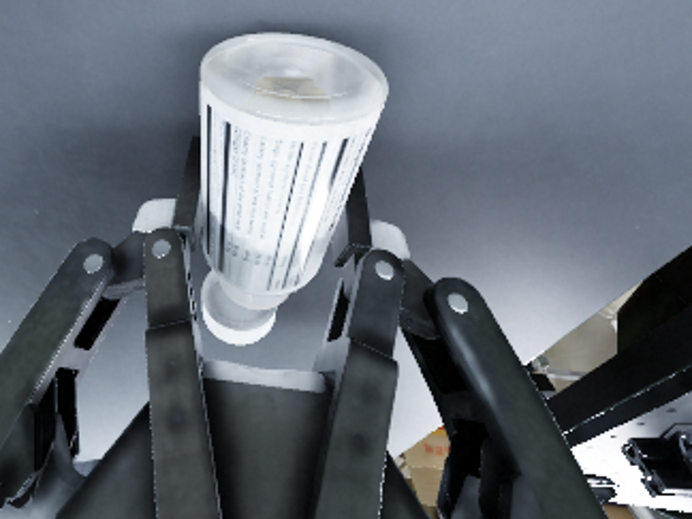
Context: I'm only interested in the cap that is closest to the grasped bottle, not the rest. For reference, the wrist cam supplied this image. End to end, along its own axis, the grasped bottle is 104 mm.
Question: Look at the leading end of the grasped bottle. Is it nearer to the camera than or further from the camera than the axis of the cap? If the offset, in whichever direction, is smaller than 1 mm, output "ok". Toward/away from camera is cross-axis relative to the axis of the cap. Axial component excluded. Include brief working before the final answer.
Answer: Leading end at [255, 273], cap at [240, 292]
Gap along the axis ≈ 22.2 mm
Pushed straight in, it lands at [251, 299]
Its miss has a component of 5.0 px nearer to the camera
Scale that way ≈ 1.79 px/mm
Offset = 5.0 / 1.79 = 2.8 mm
Answer: nearer
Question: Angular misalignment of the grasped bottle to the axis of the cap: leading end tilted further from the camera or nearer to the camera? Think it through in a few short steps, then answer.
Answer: If it were straight, the grasped bottle would be seen about 35° from end-on
It's seen about 31° from end-on
Its tail end leans 35 - 31 = 4° nearer to the camera, so its leading end points further from the camera
Answer: further
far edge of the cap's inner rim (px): [244, 263]
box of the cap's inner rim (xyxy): [206, 263, 273, 326]
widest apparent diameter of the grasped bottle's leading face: 75 px
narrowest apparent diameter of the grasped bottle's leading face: 66 px
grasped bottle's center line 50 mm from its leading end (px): [268, 200]
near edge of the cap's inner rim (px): [234, 325]
